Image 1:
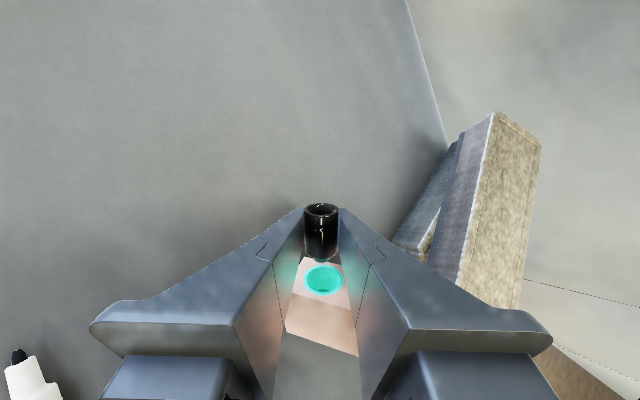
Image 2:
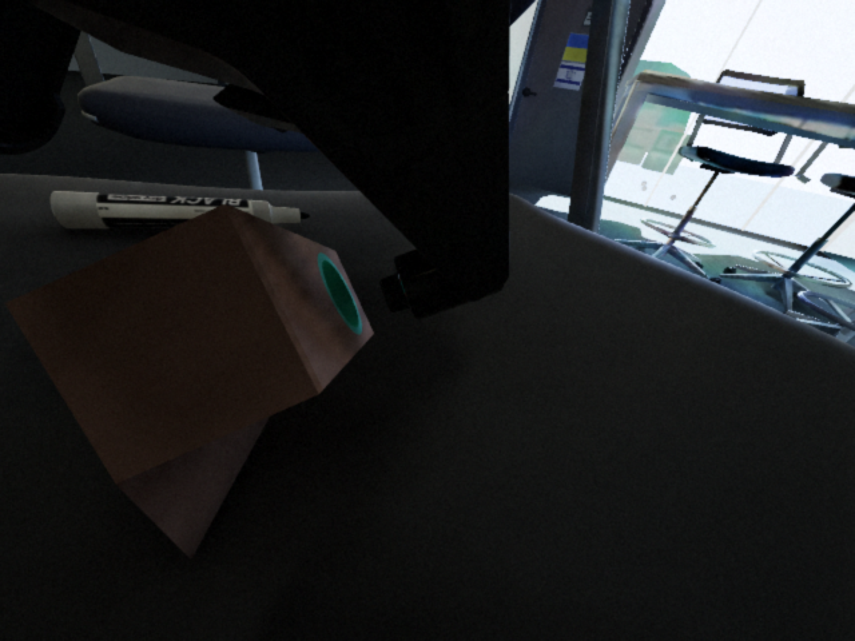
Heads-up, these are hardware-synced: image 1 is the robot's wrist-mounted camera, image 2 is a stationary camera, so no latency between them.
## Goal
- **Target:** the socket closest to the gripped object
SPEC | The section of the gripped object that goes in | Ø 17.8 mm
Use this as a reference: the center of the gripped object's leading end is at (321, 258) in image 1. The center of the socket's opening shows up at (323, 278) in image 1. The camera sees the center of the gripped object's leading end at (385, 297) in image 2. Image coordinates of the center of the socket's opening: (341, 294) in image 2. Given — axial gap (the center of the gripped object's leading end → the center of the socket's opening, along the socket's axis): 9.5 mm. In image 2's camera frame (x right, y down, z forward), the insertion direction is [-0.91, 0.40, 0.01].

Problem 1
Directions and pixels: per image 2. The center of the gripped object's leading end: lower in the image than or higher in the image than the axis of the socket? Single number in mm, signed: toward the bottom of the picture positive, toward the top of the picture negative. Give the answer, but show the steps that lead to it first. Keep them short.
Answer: Leading end at (385, 297), socket at (341, 294)
Gap along the axis ≈ 9.5 mm
Pushed straight in, it lands at (352, 311)
Its miss has a component of 20.5 px toward the bottom of the picture
Scale that way ≈ 3.92 px/mm
Offset = 20.5 / 3.92 = 5.2 mm
So: +5.2
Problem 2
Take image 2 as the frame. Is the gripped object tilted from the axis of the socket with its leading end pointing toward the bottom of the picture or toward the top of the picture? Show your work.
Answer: Leading end at (385, 297)
10 mm back along its center line: (421, 284)
If it were straight, that would be at (420, 281)
The difference has a component of 2.7 px toward the bottom of the picture
At about 3.82 px/mm, that's 2.7 / 3.82 = 0.7 mm
Its back end leans asin(0.7 / 10) = 4° that way, so its leading end points toward the top of the picture
So: Up
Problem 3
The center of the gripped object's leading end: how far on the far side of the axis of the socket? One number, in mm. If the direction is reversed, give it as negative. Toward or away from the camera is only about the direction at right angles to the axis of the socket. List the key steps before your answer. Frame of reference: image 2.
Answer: Image 2: leading end at (385, 297), socket at (341, 294)
Image 1: leading end at (321, 258), socket at (323, 278)
Let g be the gap along the axis, d the offset away from image 2's camera, and s the offset downward in image 2
s ≈ 5.2 mm
In image 2 it looks 9.8 mm out along the axis: 0.97 g + 0.23 d - 0.01 s = 9.8
In image 1 it looks -1.1 mm across the axis (right is positive): -0.97 d + 0.25 s = -1.1
Solving: g = 9.6 mm, d = 2.5 mm
So: +2.5
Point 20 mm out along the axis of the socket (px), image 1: (323, 249)
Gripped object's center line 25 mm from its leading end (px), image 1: (321, 216)
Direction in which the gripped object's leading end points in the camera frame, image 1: [0.00, 0.94, 0.34]
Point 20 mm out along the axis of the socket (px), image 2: (414, 262)
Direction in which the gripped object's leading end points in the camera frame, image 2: [-0.94, 0.34, -0.02]
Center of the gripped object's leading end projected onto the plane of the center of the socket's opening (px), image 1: (321, 271)
